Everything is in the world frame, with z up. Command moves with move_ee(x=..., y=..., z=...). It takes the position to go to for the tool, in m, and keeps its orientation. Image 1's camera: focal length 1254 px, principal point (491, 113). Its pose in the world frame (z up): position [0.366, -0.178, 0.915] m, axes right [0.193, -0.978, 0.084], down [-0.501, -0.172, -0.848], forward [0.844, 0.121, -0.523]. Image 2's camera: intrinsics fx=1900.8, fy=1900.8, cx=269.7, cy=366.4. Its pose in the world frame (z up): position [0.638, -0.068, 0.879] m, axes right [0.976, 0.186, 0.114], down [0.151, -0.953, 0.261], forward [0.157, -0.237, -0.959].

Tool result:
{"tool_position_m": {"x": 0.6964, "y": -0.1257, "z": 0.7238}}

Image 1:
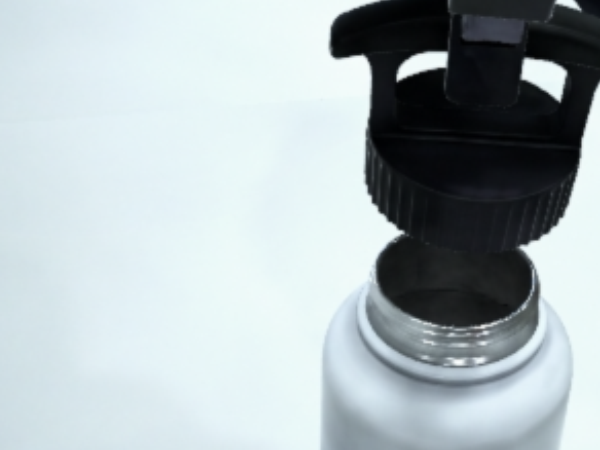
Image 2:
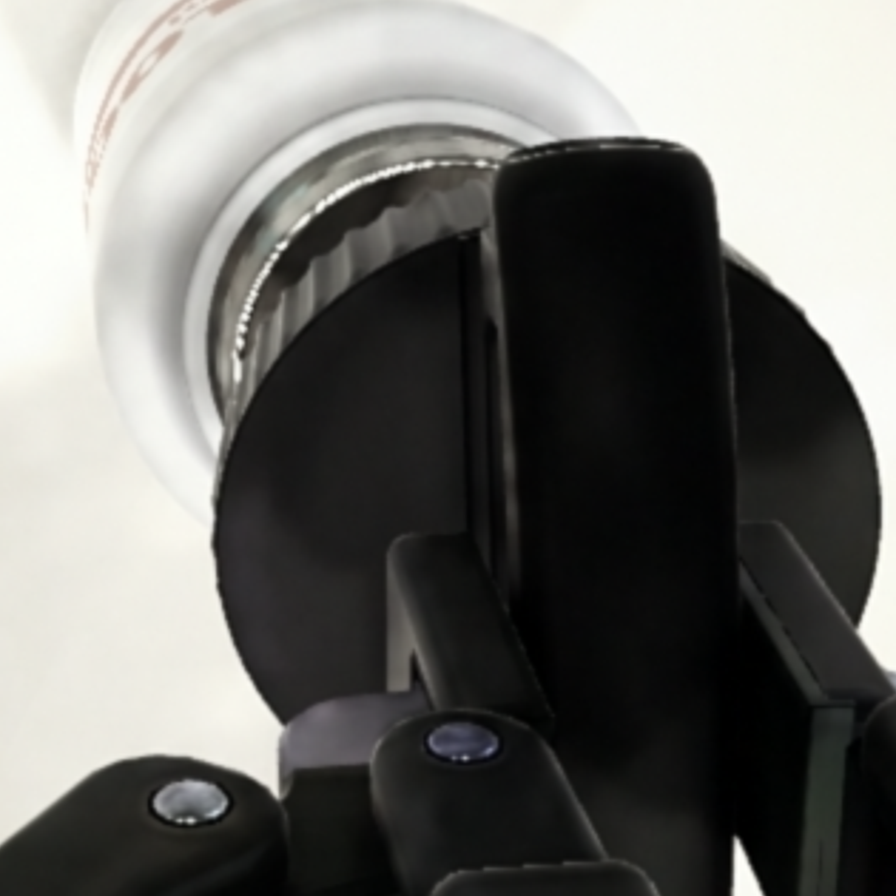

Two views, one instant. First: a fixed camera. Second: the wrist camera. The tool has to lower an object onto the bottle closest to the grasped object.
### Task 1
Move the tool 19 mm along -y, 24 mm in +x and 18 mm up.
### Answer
move_ee(x=0.7204, y=-0.1447, z=0.7418)

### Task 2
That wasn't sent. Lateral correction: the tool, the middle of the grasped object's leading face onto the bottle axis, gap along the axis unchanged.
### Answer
move_ee(x=0.6956, y=-0.1246, z=0.7238)
